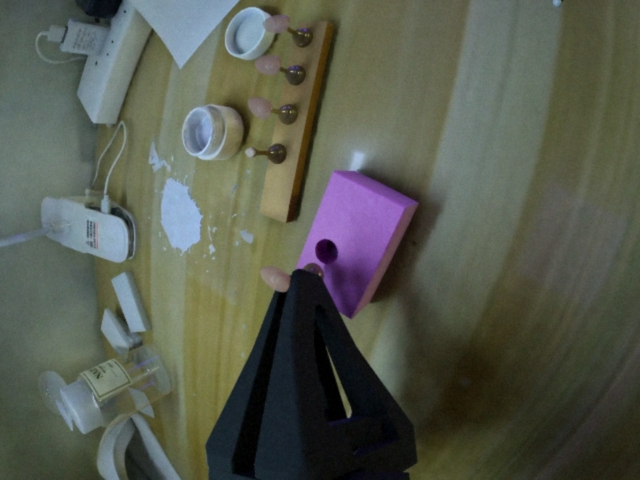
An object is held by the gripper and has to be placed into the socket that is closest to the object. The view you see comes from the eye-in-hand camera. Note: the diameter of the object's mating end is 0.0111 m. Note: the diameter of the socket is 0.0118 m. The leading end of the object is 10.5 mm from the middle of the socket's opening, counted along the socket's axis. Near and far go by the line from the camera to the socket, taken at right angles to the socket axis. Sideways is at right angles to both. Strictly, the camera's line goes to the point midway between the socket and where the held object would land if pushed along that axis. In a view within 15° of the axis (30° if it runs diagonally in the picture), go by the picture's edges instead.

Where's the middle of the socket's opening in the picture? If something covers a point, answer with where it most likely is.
(326, 251)
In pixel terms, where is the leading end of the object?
(313, 275)
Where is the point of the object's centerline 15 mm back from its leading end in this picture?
(291, 277)
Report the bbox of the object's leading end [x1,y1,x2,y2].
[304, 263, 324, 288]
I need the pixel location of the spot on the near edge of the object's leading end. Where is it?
(323, 271)
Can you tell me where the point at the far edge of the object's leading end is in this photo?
(304, 279)
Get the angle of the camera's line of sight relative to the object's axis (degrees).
37 degrees
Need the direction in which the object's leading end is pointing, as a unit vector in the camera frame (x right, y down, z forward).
[0.59, 0.03, 0.81]
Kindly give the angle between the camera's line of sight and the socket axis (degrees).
31 degrees
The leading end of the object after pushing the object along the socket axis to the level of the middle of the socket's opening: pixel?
(325, 269)
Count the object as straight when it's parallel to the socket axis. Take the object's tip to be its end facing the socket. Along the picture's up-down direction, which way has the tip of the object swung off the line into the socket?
Downward
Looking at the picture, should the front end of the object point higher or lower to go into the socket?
higher
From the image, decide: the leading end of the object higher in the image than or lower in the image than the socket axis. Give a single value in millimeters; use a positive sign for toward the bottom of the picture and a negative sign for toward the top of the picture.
7
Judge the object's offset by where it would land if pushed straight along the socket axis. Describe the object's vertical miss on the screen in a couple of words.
Too far down
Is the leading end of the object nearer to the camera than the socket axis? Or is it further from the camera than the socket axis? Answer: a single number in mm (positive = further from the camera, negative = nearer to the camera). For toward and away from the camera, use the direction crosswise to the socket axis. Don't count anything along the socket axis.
5
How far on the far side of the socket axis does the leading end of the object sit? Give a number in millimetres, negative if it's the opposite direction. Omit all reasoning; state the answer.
5
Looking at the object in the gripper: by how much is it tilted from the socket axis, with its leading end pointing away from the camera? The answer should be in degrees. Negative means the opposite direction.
-1
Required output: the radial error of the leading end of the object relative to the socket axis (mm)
9 mm
